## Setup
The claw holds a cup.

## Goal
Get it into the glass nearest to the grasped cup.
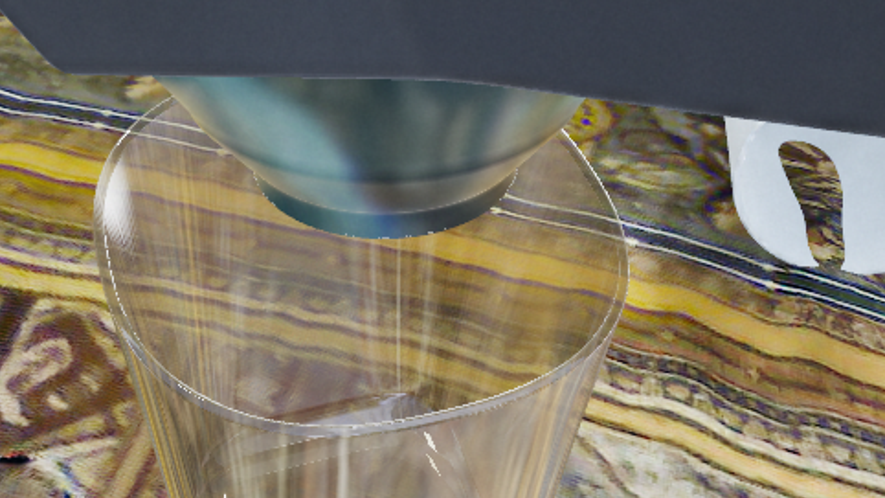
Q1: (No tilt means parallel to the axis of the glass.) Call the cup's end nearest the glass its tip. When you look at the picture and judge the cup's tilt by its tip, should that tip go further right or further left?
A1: The tip should go further left.

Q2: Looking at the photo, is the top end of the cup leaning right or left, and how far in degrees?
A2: Left, 3.7°

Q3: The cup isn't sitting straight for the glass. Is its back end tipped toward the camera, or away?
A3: Away

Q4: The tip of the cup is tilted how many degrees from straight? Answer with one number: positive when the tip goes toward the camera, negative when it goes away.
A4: +7.2°

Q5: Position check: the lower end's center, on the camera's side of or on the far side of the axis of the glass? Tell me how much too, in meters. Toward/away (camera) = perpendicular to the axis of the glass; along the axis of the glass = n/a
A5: Far side, 0.0015 m

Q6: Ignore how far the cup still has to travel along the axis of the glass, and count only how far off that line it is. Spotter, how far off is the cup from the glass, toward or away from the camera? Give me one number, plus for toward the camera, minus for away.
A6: -1.5 mm

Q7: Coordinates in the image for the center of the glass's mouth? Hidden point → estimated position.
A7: (361, 211)

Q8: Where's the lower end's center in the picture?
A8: (385, 159)

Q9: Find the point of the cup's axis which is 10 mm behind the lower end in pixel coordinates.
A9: (384, 87)

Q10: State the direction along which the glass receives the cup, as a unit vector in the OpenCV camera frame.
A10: [-0.07, 0.64, 0.77]

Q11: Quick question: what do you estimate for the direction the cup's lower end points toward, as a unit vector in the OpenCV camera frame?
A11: [-0.01, 0.73, 0.68]

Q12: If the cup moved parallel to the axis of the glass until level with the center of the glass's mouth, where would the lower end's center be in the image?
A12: (383, 204)

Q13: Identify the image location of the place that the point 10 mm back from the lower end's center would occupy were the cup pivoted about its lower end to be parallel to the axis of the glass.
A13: (389, 93)
